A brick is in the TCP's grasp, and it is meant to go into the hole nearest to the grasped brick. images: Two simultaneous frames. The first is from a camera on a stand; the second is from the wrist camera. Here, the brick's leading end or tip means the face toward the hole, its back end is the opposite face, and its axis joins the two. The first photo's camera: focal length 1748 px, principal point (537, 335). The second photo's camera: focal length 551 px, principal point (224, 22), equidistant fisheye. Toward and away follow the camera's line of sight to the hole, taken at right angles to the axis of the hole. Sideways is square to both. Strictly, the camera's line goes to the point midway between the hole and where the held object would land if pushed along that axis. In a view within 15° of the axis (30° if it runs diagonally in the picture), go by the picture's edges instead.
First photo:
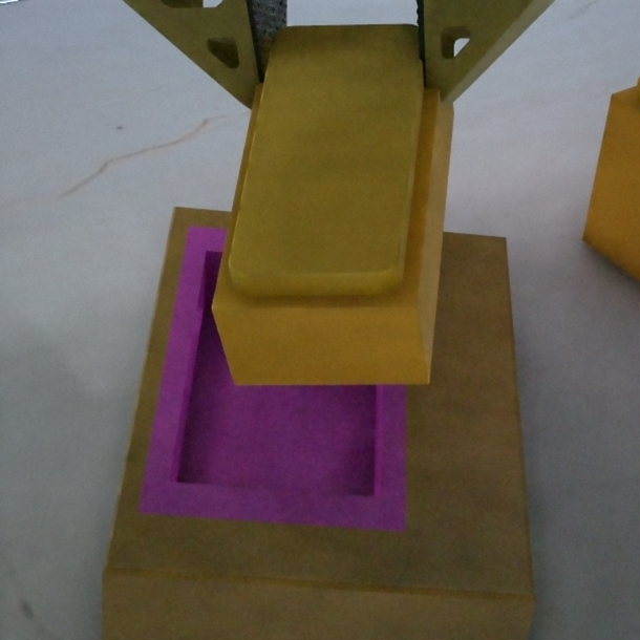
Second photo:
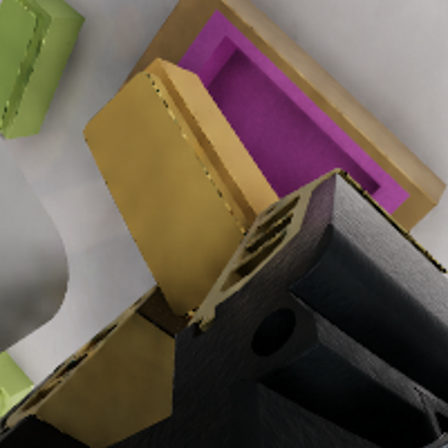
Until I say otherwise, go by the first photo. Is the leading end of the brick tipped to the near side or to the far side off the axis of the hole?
Far side
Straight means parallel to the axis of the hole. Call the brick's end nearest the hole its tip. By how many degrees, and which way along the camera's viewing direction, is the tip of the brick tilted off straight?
13° away from the camera
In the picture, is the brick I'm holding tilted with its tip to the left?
No
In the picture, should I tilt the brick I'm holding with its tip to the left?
Yes
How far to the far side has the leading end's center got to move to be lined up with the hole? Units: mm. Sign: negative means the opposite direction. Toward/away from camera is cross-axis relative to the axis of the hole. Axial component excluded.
-2.8
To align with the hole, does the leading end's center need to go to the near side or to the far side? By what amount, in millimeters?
2.8 mm to the near side
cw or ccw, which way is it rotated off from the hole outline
cw
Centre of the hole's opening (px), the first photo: (286, 364)
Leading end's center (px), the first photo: (351, 240)
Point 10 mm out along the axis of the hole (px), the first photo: (290, 320)
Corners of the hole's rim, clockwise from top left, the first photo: (206, 250), (384, 266), (380, 497), (168, 481)
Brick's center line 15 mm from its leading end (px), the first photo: (339, 179)
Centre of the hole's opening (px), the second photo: (266, 148)
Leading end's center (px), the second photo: (210, 195)
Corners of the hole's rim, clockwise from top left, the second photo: (225, 34), (381, 186), (305, 259), (168, 112)
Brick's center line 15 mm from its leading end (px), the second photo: (179, 191)
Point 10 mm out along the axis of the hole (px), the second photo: (251, 154)
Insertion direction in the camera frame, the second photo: [0.50, 0.01, 0.87]
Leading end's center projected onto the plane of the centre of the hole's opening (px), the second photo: (254, 173)
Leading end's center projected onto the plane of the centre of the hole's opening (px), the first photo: (338, 359)
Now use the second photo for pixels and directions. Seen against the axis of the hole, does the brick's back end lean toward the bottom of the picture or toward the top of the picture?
Up
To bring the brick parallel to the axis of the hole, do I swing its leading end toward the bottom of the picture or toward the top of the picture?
Up
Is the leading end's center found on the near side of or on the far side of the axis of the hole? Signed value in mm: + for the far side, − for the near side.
7.7
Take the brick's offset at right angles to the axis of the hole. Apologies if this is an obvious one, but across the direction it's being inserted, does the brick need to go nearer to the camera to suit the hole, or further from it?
nearer
